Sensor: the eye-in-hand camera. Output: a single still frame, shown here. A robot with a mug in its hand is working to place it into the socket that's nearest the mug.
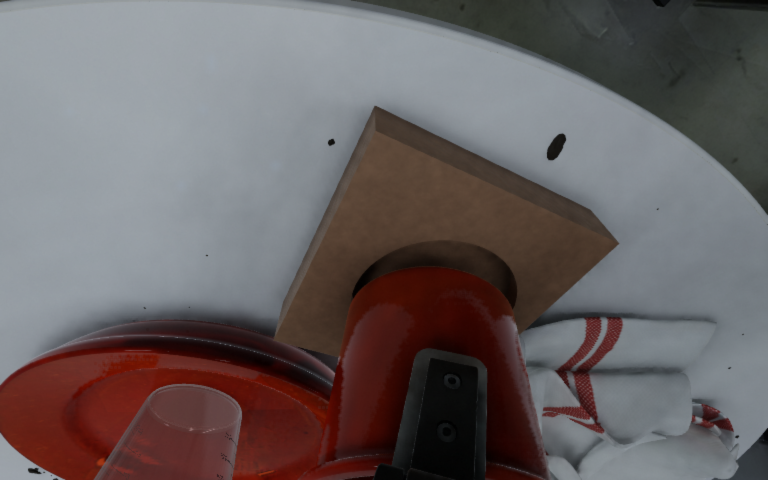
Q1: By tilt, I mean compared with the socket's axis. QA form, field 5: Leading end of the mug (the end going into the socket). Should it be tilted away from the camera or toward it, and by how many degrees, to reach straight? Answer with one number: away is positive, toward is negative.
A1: 3°

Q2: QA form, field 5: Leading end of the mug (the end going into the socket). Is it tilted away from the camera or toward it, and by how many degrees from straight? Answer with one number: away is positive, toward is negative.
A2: -3°

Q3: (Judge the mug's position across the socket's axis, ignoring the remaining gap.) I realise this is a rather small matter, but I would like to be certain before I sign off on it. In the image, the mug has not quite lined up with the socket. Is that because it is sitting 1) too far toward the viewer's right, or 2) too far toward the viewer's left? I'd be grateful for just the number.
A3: 2

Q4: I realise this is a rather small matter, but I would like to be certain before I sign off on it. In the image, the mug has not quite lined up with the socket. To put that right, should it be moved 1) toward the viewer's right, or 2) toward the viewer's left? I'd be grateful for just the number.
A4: 1

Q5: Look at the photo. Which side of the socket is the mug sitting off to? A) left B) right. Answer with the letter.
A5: A

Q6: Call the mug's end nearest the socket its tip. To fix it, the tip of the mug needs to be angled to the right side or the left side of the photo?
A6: It needs to be angled to the left side.

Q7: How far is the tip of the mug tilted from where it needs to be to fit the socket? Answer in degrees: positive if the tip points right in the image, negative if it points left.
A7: +7°
